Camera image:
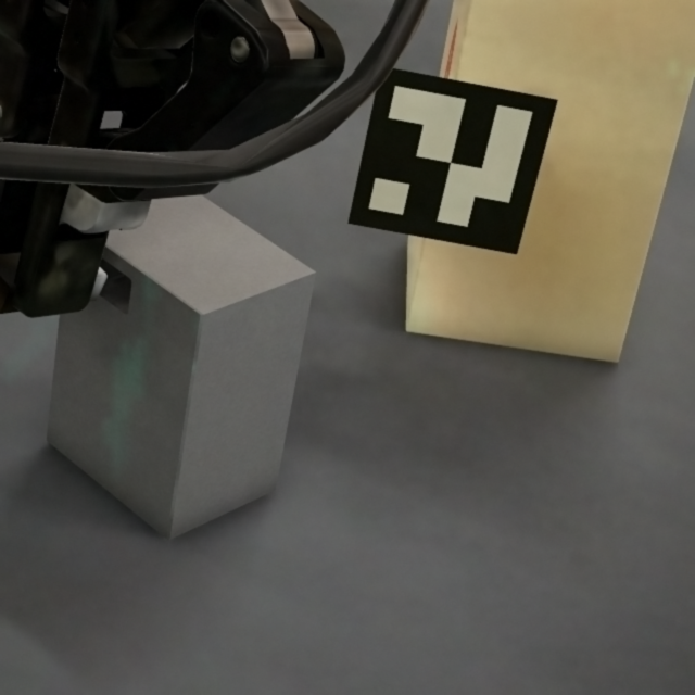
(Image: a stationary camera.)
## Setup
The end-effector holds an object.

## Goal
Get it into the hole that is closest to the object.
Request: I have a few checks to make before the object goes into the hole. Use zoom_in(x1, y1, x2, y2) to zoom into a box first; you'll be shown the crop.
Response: zoom_in(0, 170, 200, 370)
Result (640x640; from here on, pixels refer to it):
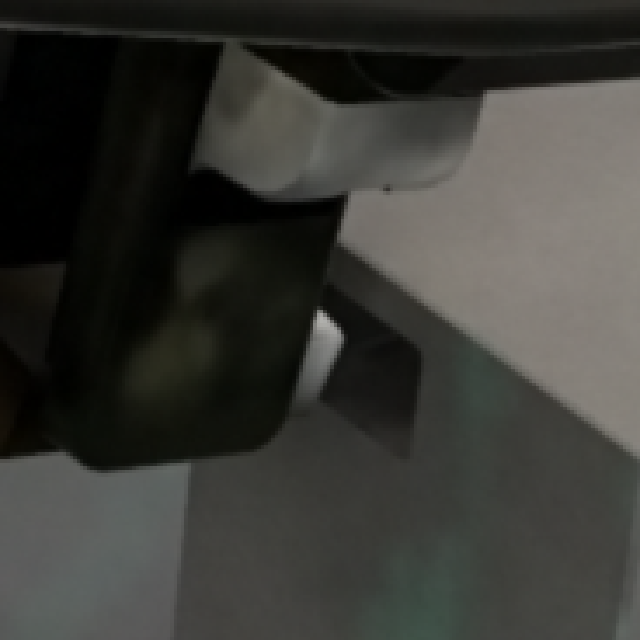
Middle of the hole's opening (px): (355, 364)
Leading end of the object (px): (280, 328)
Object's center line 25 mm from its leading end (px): (36, 358)
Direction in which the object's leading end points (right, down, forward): [0.66, -0.12, 0.74]
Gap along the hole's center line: 4.7 mm
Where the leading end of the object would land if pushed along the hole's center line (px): (325, 312)
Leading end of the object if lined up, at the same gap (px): (310, 380)
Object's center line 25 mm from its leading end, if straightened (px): (29, 414)
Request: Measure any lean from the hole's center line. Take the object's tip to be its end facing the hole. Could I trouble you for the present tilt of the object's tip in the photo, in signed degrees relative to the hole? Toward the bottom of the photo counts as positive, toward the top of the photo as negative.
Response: +9°
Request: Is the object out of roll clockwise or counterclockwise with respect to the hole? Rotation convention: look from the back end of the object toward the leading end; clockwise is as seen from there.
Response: Clockwise
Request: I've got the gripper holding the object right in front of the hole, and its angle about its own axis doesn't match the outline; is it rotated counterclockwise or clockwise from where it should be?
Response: It's rotated 10° clockwise from where it should be.
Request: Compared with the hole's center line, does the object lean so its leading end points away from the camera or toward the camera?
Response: Away
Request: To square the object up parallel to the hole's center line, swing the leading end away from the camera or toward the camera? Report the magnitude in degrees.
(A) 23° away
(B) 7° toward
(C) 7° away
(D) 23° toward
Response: B
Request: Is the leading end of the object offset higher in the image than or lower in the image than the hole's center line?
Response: Higher
